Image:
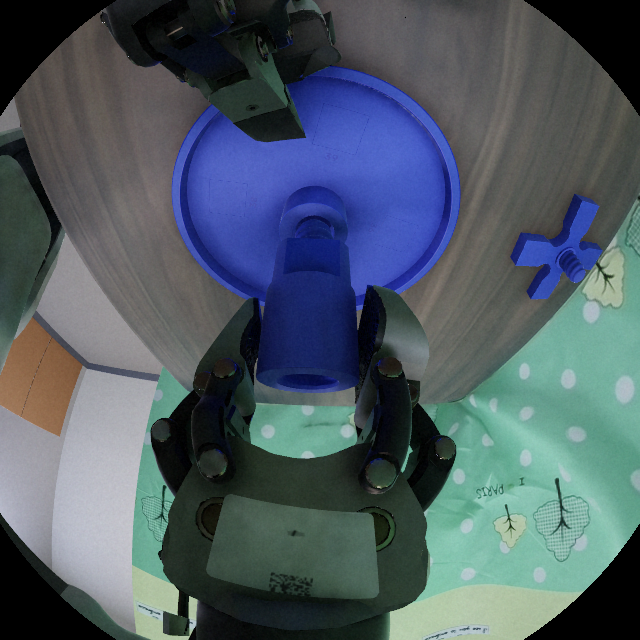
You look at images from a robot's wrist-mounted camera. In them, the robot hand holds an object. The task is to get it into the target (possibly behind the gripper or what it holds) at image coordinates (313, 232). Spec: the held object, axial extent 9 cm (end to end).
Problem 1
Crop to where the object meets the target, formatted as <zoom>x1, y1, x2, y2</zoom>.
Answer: <zoom>220, 180, 400, 360</zoom>
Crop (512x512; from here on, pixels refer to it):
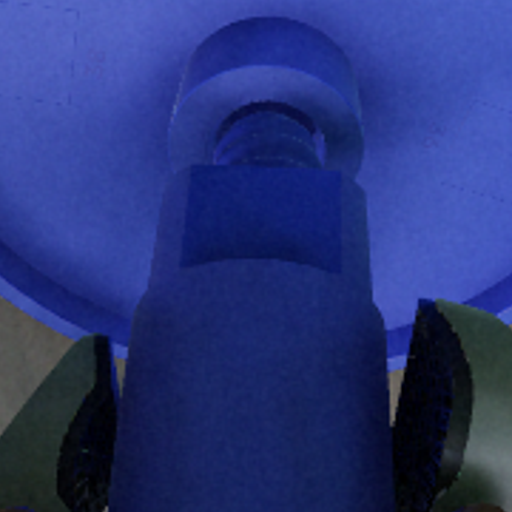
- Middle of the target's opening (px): (266, 150)
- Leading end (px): (267, 140)
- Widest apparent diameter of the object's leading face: 85 px
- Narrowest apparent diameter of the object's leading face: 61 px
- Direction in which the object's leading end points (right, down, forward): [0.02, -0.88, 0.47]
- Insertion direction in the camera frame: [0.02, -0.80, 0.60]
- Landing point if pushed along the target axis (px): (268, 127)
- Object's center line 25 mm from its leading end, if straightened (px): (263, 214)
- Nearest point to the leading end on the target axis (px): (265, 163)
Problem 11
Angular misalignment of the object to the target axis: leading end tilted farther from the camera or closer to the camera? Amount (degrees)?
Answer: 9 deg closer
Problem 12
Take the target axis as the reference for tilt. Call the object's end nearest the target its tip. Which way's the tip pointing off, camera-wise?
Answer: Toward the camera.
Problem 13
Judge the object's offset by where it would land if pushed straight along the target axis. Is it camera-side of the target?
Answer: Yes.
